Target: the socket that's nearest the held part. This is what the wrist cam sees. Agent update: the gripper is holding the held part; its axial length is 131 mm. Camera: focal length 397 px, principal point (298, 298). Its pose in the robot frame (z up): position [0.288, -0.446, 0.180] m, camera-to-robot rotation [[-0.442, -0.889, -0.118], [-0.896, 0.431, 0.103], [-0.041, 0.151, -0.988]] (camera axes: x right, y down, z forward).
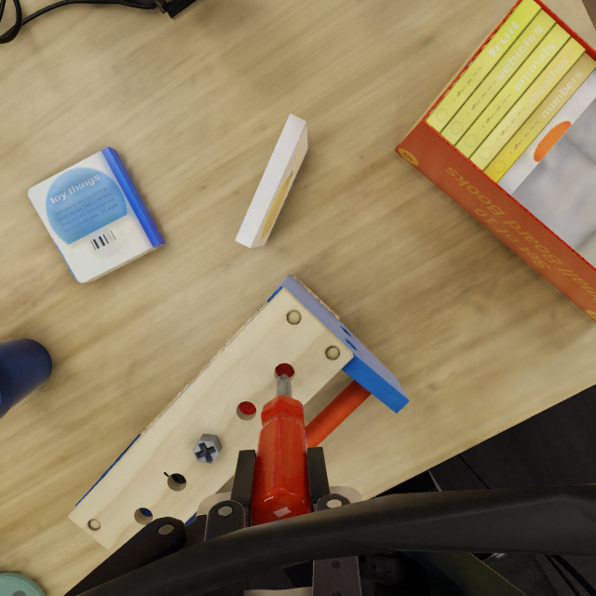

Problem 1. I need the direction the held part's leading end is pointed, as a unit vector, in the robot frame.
[0.09, 0.03, -1.00]
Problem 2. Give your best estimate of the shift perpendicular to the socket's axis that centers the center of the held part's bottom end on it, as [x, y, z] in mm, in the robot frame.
[-0.7, 1.0, 0.0]
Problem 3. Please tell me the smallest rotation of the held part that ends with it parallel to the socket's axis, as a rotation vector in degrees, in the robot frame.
[-2, 5, 0]
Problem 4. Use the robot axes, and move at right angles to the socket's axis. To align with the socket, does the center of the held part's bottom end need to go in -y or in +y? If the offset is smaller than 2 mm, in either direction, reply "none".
none
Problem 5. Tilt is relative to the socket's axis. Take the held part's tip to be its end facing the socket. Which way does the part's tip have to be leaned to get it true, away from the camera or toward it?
Away
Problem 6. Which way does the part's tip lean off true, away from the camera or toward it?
Toward
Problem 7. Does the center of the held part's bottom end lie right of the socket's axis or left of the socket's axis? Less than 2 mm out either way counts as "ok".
ok
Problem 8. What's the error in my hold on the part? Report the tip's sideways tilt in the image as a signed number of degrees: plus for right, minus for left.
-5°
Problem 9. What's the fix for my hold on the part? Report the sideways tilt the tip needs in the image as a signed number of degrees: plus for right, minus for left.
5°
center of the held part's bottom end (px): (284, 376)
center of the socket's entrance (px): (284, 373)
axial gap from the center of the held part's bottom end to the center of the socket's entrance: 0.94 cm
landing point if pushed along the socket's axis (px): (285, 371)
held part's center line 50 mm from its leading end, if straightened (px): (277, 406)
